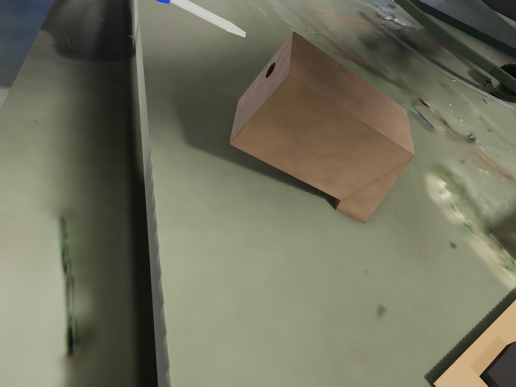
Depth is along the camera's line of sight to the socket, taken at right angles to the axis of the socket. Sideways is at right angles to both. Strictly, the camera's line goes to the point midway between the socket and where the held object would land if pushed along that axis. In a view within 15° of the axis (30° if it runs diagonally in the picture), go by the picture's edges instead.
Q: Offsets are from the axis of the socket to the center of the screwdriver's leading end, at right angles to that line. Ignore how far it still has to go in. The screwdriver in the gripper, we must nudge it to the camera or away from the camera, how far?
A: Away from the camera, 4.1 mm.

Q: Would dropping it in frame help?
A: Yes

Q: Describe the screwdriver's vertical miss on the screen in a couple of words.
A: Too far up

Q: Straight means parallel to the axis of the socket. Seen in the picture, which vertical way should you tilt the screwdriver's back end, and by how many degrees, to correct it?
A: Up, 5.9°

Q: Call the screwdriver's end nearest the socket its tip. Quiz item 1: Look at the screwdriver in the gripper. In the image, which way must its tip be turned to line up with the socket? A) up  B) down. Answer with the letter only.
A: B

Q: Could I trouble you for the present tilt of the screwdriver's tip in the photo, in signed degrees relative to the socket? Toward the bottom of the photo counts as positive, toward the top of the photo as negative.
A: -5.9°
